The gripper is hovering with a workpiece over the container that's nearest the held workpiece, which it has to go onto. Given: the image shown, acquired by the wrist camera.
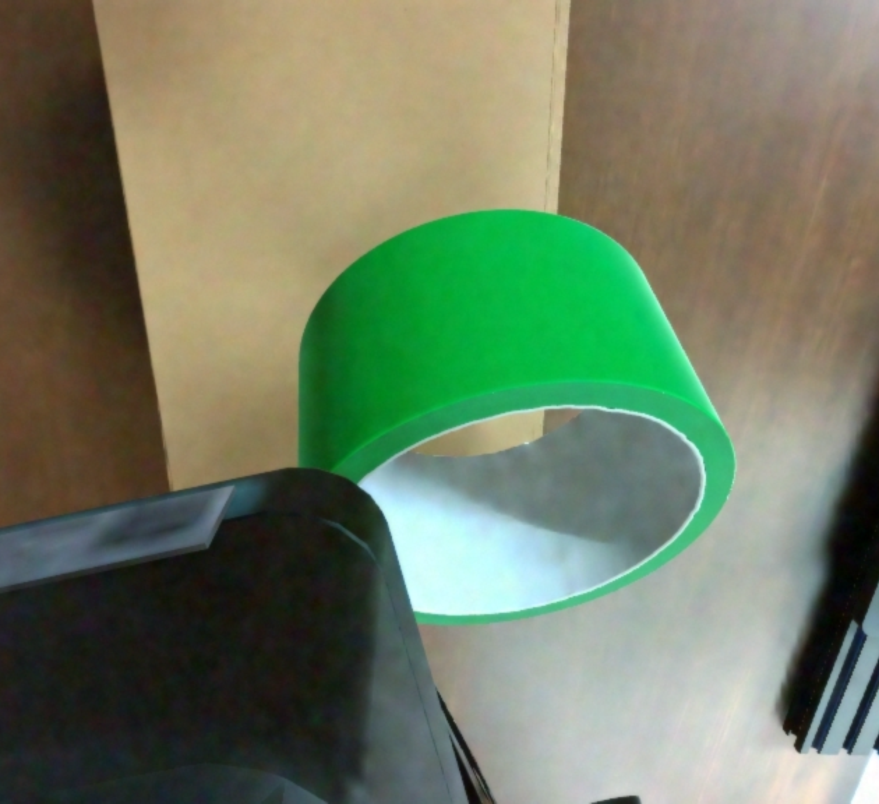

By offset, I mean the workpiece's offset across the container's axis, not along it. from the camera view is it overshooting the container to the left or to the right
to the right
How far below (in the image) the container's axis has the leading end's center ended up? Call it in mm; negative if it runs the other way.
6.9
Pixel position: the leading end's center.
[480, 364]
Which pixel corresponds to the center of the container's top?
[350, 290]
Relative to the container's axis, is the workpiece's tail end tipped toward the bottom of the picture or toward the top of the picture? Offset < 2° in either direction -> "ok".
down
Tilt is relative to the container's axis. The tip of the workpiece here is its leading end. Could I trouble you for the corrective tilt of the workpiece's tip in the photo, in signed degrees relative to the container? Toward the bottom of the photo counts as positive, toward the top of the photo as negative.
+27°
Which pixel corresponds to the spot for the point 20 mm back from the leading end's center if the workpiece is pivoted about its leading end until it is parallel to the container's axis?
[489, 391]
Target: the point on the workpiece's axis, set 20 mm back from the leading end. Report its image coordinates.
[495, 424]
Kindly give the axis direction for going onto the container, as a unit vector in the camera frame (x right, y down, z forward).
[-0.06, -0.36, 0.93]
